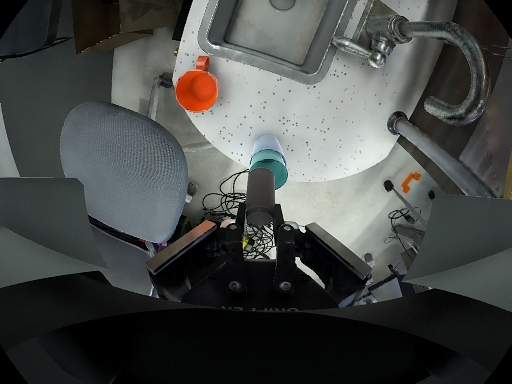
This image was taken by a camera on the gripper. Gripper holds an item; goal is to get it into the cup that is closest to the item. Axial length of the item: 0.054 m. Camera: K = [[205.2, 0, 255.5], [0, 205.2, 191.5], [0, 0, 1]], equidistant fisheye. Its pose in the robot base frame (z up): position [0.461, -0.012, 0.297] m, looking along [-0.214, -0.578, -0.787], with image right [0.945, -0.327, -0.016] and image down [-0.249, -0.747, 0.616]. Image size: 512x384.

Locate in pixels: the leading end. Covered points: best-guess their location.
(261, 174)
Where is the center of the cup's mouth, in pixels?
(268, 176)
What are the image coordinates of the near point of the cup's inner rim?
(267, 159)
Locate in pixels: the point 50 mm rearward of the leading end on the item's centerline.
(259, 215)
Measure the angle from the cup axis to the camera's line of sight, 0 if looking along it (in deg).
34°
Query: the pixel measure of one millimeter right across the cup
0.8
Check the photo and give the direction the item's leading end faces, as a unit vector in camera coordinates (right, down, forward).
[0.05, -0.78, 0.63]
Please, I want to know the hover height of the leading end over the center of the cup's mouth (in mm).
27.1 mm
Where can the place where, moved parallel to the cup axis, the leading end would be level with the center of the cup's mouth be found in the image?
(261, 162)
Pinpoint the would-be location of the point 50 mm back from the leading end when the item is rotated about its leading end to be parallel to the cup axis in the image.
(261, 207)
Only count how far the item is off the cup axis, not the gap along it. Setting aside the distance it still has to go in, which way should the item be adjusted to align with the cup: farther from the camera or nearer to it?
Farther
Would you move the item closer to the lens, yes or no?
No
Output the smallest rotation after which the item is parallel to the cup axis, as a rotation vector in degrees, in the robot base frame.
[-12, 6, 0]
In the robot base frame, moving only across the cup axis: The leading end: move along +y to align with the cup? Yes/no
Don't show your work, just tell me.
No
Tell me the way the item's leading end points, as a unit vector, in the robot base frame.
[0.10, 0.20, -0.97]
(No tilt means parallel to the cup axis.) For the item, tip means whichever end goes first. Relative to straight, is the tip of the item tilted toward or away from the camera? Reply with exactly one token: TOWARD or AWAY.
TOWARD
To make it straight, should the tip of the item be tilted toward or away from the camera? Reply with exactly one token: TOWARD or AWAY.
AWAY
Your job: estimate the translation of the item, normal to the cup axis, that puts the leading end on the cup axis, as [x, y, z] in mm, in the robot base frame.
[1.8, -20.9, 0.0]
